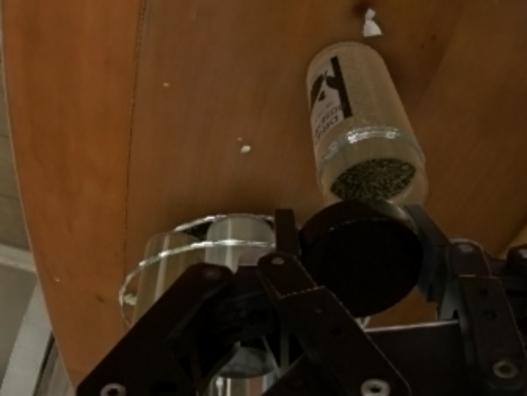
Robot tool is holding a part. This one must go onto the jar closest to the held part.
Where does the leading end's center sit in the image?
(354, 251)
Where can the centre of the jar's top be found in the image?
(377, 196)
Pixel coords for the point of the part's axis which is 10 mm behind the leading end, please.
(360, 269)
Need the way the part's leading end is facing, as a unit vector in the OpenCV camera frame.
[-0.05, -0.44, 0.90]
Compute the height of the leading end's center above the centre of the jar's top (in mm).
18 mm
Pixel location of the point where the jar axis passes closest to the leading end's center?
(385, 233)
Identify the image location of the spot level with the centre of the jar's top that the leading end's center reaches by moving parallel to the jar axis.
(348, 214)
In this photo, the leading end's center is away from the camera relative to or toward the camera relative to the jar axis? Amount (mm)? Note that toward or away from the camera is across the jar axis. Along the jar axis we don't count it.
Away, 6 mm
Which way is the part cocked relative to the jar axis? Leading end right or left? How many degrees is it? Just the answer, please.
Left, 6 deg
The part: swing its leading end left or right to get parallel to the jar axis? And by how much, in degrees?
Right, 6 deg
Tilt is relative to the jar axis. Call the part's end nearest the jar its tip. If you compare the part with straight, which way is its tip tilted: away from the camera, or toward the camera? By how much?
Away from the camera, 12 degrees
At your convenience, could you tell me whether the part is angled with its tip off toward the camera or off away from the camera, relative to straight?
Away
